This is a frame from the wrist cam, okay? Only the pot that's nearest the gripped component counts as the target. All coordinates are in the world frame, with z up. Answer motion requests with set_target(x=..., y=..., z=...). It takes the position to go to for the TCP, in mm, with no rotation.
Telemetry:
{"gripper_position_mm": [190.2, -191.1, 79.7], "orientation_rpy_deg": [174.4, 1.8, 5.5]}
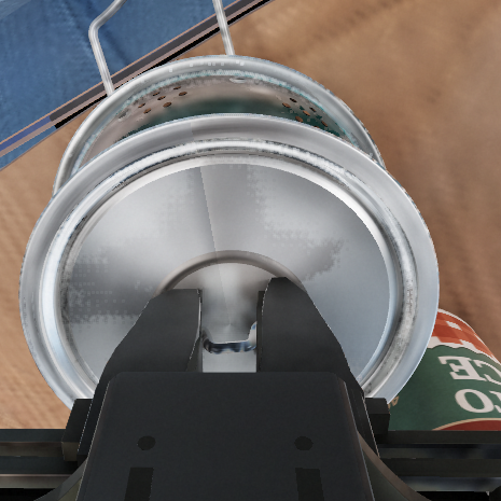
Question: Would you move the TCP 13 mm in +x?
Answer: set_target(x=203.2, y=-191.1, z=79.7)
